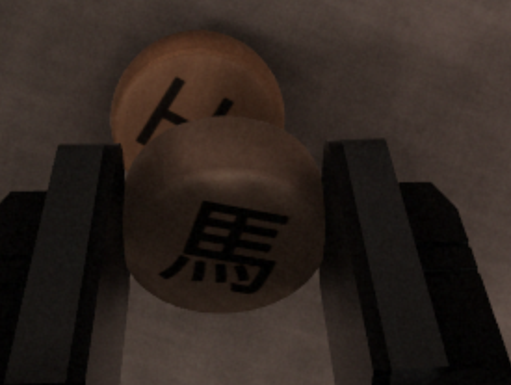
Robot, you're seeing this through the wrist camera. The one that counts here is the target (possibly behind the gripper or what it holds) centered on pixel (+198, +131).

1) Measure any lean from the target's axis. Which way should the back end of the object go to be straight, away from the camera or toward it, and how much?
Toward the camera, 18 degrees.
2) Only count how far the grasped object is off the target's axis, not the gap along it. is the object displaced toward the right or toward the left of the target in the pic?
toward the right
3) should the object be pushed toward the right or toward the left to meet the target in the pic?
toward the left
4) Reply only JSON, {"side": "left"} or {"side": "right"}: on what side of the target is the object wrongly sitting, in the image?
{"side": "right"}
